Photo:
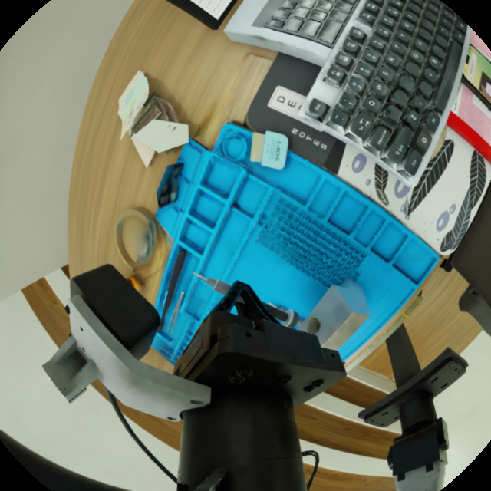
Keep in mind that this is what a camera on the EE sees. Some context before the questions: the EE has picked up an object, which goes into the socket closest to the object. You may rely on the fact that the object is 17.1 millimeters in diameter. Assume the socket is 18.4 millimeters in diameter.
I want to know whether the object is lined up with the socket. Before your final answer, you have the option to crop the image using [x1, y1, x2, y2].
[240, 280, 340, 380]
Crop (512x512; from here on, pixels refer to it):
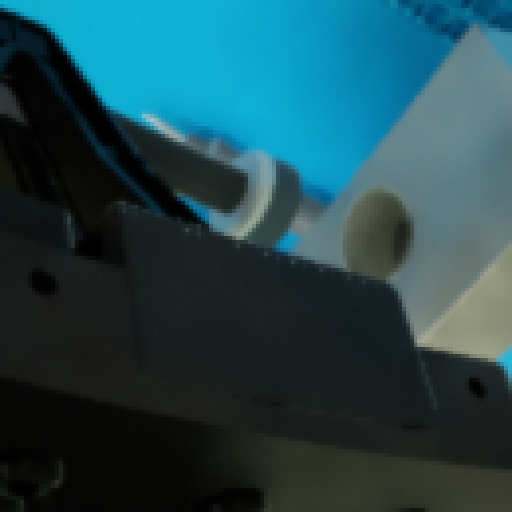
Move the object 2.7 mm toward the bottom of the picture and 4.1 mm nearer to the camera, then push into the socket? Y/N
No. That move goes the wrong way. Tilt the object's back end 14° toward the bottom of the picture and 10° nearer to the camera, pivoting on its leading end. Shift the object 2.7 mm toward the bottom of the picture and 4.1 mm further from the camera. Then push it straight in.
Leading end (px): (275, 211)
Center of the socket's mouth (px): (374, 237)
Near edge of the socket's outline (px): (408, 240)
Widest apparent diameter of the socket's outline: 94 px
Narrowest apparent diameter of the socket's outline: 65 px
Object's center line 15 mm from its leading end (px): (205, 180)
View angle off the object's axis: 62°
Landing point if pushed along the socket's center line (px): (391, 225)
